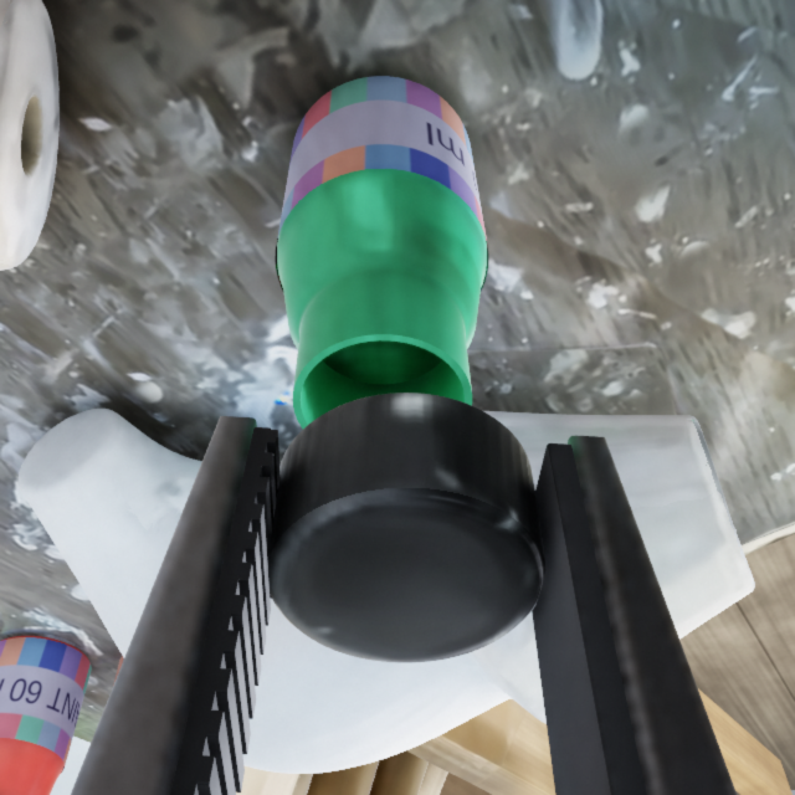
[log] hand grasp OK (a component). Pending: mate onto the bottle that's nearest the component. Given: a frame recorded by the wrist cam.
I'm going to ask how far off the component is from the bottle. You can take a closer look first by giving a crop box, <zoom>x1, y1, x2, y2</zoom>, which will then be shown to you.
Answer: <zoom>170, 260, 600, 690</zoom>
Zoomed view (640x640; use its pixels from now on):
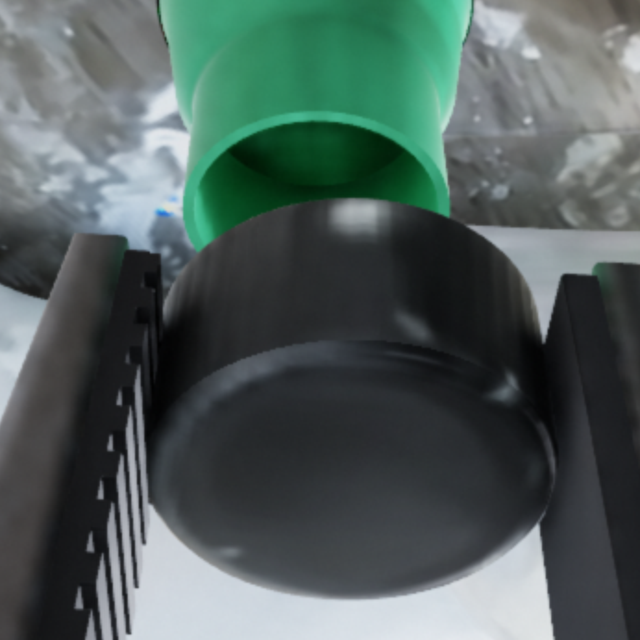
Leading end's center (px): [349, 339]
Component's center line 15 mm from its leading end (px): [351, 468]
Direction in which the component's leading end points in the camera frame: [0.00, -0.65, 0.76]
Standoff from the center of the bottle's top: 17.2 mm
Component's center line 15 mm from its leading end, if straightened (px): [353, 474]
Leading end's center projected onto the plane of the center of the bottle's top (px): [346, 213]
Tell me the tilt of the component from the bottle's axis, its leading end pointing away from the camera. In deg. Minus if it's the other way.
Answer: 3.4
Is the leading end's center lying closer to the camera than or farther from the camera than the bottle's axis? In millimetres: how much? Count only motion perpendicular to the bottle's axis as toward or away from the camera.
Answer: Closer, 0.1 mm
